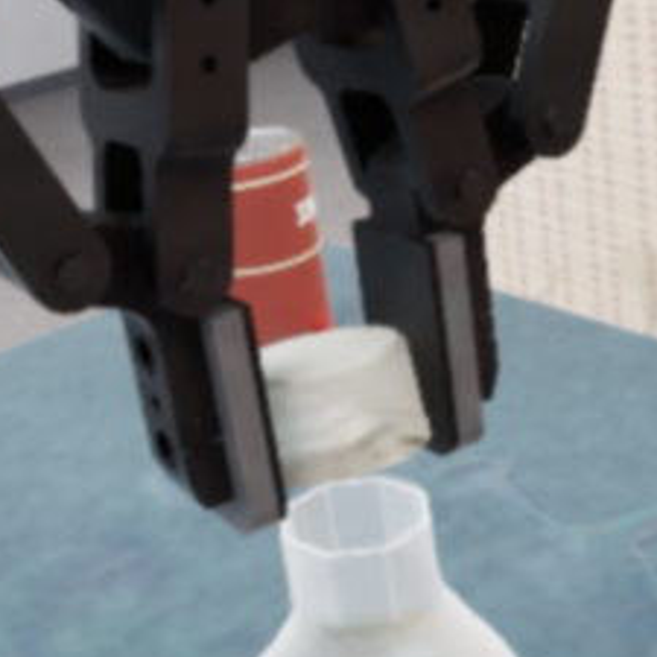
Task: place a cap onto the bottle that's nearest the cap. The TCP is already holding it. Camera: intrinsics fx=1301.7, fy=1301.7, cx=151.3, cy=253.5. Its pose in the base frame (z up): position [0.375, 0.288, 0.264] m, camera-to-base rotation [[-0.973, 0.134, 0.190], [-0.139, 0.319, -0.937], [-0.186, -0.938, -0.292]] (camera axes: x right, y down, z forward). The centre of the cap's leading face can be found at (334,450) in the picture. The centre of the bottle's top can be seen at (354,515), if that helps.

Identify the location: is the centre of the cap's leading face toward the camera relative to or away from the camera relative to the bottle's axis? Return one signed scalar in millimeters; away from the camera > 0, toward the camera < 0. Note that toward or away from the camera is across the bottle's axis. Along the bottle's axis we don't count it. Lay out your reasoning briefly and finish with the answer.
Lower end at (334,450), bottle at (354,515)
Gap along the axis ≈ 10.9 mm
Pushed straight on, it lands at (344,509)
Its miss has a component of 7.7 px away from the camera
Scale that way ≈ 3.02 px/mm
Offset = 7.7 / 3.02 = 2.5 mm
So: 2.5
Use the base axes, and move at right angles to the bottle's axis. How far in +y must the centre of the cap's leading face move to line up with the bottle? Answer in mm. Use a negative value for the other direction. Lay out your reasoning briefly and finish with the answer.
Move right ≈ 1.5 mm, along [-1.00, -0.08, 0.00]
Move away from the camera ≈ -2.5 mm, along [0.08, -1.00, 0.00]
y: 1.5 × -0.08 + -2.5 × -1.0 = 2.4 mm
So: 2.4
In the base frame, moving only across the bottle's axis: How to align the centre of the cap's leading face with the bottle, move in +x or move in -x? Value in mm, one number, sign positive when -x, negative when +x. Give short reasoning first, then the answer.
Move right ≈ 1.5 mm, along [-1.00, -0.08, 0.00]
Move away from the camera ≈ -2.5 mm, along [0.08, -1.00, 0.00]
x: 1.5 × -1.0 + -2.5 × 0.08 = -1.7 mm
So: 1.7
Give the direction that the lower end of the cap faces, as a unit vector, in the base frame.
[-0.09, 0.16, -0.98]
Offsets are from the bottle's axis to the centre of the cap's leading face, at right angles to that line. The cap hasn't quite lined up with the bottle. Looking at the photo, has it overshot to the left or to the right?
It has overshot to the left.
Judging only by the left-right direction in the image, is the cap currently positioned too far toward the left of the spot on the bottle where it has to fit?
Yes
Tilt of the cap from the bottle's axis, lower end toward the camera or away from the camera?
Toward
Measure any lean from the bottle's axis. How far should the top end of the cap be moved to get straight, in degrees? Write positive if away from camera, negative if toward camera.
-10°
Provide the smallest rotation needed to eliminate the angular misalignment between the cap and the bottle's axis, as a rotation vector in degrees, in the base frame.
[-9, -5, 0]
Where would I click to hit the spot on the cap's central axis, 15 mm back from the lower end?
(313,364)
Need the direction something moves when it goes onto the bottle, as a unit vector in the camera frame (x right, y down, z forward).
[0.19, 0.94, 0.29]
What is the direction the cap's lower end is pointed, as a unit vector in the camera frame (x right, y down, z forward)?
[0.25, 0.96, 0.12]
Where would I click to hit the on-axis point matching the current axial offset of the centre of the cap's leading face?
(344,456)
